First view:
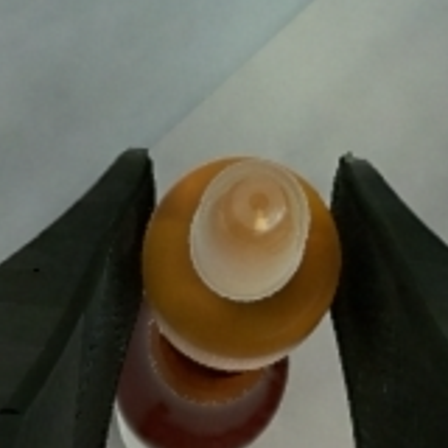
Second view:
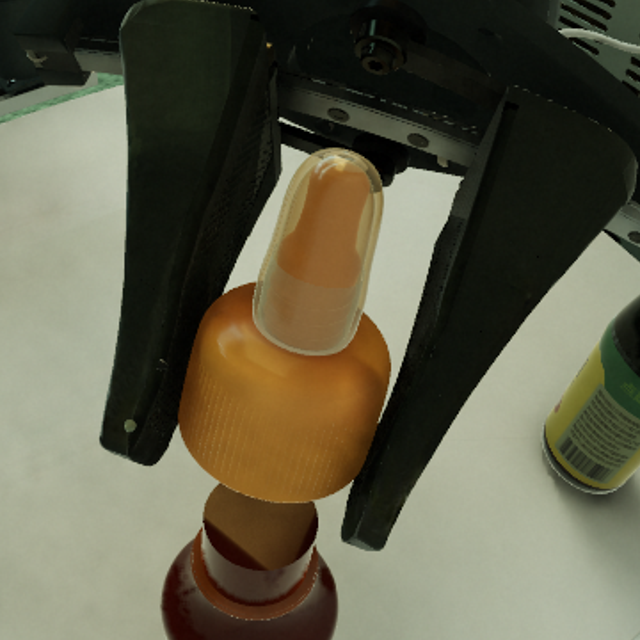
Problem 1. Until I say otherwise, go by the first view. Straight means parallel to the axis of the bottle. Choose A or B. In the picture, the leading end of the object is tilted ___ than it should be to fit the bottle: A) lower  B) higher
B
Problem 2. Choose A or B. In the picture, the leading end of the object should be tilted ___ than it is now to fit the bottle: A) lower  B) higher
A
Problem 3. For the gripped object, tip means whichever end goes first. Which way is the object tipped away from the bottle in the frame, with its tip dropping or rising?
rising
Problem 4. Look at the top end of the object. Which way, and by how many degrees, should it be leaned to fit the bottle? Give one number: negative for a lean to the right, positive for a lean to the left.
-4°
